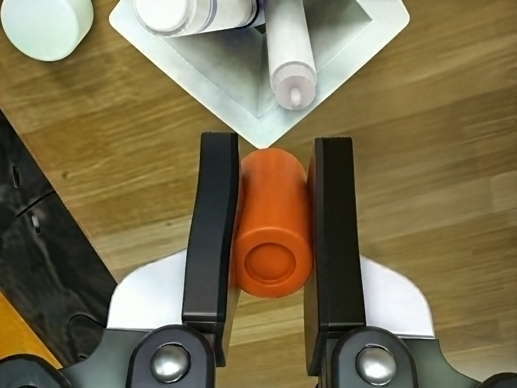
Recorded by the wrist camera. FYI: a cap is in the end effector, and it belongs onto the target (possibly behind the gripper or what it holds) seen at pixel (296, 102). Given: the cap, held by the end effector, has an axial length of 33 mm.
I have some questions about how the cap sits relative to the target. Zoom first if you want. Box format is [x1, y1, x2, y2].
[120, 10, 440, 330]
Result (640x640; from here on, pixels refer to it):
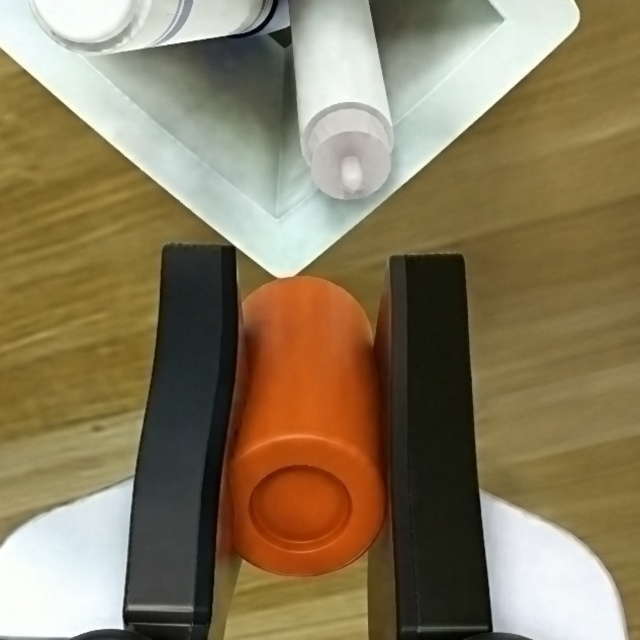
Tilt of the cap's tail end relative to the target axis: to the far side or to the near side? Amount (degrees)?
9.0 deg to the near side
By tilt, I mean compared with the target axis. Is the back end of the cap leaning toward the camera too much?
Yes
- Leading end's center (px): x=300, y=342
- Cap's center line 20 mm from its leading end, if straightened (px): x=297, y=460
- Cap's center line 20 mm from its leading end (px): x=300, y=433
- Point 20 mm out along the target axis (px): x=356, y=253
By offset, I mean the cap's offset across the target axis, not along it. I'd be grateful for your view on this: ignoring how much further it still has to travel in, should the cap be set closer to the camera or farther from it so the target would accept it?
farther
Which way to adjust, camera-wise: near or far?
Far.
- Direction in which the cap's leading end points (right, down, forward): [0.02, -0.45, 0.89]
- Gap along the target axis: 46 mm
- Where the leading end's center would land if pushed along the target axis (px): x=304, y=159
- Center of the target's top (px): x=352, y=184
